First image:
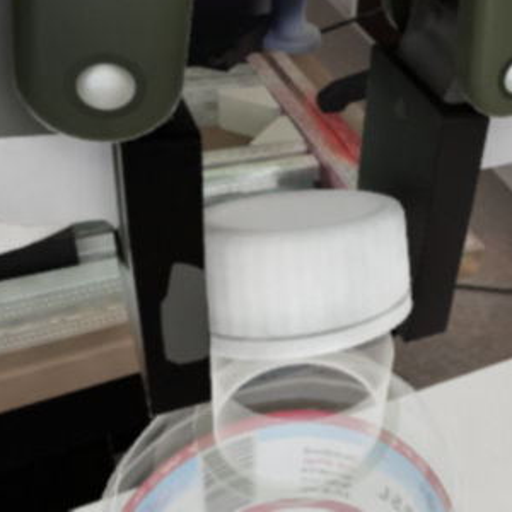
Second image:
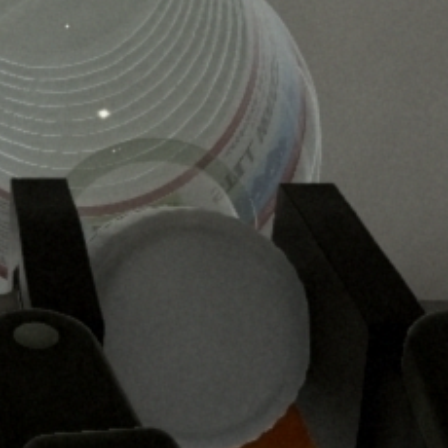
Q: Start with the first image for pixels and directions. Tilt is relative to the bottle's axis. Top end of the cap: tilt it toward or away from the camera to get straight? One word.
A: toward

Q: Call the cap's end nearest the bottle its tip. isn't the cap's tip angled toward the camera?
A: yes

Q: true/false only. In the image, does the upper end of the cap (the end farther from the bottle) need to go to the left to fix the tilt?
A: false

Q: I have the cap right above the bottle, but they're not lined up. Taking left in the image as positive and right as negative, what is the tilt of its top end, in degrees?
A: 9°
